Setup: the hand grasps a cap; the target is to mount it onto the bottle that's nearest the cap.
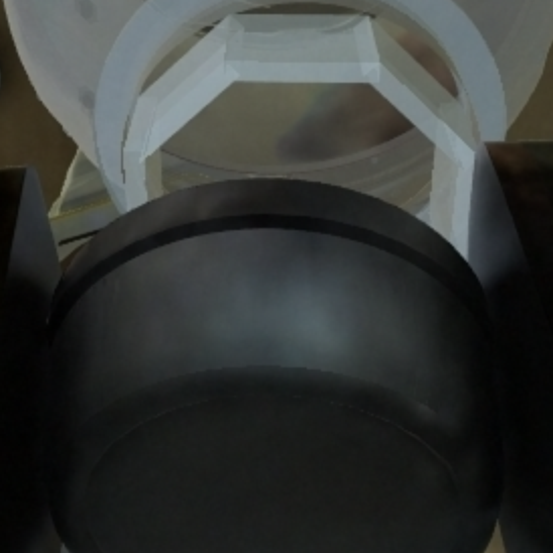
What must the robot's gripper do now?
Swing the cap's rear end 5 deg closer to the camera, pivoting on its leading end. Shift the cap 2 mm right and 8 mm closer to the camera. Then slide it straight on.
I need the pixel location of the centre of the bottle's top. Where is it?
[299, 217]
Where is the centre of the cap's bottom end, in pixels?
[266, 351]
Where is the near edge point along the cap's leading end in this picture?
[259, 176]
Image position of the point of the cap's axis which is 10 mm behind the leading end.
[268, 497]
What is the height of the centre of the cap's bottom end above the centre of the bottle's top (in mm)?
3
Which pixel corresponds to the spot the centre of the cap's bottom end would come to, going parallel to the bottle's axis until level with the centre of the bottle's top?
[266, 315]
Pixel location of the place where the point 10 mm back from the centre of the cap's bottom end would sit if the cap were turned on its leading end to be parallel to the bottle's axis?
[267, 487]
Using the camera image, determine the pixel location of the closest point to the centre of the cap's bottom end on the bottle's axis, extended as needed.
[301, 250]
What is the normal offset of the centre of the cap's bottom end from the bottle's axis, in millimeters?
9
